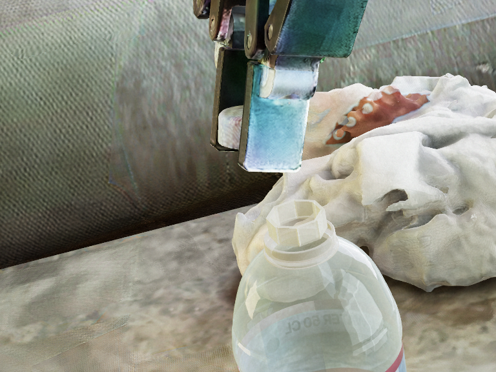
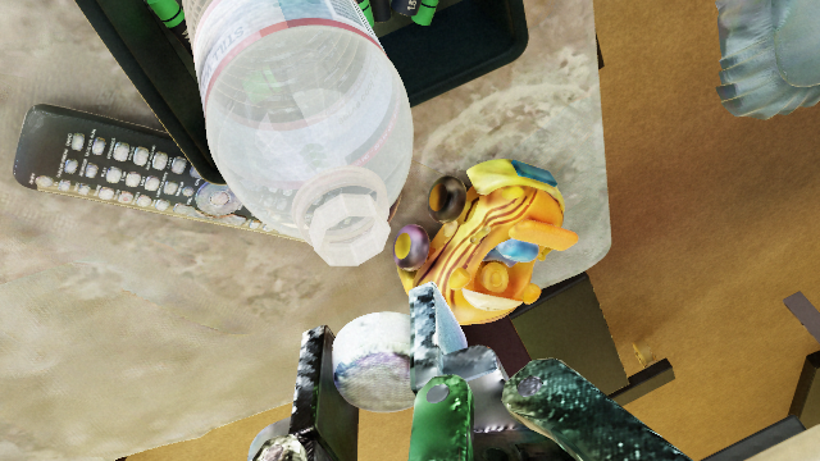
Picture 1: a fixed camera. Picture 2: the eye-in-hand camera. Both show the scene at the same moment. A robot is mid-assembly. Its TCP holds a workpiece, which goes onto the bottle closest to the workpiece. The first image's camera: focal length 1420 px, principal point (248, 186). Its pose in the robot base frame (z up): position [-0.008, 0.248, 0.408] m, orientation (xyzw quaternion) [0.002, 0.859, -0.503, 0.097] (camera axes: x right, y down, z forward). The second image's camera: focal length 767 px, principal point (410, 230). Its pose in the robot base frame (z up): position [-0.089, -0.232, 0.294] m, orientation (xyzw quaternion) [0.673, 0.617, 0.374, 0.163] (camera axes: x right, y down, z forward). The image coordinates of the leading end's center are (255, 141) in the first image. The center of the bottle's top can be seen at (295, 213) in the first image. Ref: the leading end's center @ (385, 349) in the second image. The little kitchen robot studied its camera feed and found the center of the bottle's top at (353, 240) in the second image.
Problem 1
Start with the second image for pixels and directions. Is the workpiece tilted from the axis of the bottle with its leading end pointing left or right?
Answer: Right
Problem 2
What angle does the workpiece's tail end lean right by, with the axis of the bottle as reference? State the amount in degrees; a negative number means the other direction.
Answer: -12
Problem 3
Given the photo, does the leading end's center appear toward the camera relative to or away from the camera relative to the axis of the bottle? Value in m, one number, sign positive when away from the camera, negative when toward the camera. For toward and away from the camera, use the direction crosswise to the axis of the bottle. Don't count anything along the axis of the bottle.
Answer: +0.009
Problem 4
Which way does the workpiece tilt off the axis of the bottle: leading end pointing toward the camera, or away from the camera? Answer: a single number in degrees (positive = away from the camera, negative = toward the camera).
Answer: +10
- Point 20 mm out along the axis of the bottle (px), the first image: (286, 165)
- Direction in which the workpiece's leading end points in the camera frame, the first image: [0.02, 0.96, 0.26]
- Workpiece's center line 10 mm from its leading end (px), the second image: (386, 378)
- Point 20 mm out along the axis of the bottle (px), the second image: (372, 293)
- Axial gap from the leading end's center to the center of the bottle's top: 0.031 m
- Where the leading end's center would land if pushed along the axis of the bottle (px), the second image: (354, 262)
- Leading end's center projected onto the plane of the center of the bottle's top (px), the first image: (270, 216)
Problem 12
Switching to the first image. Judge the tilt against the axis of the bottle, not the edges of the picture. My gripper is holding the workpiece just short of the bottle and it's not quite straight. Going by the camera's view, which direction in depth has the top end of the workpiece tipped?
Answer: Away from the camera
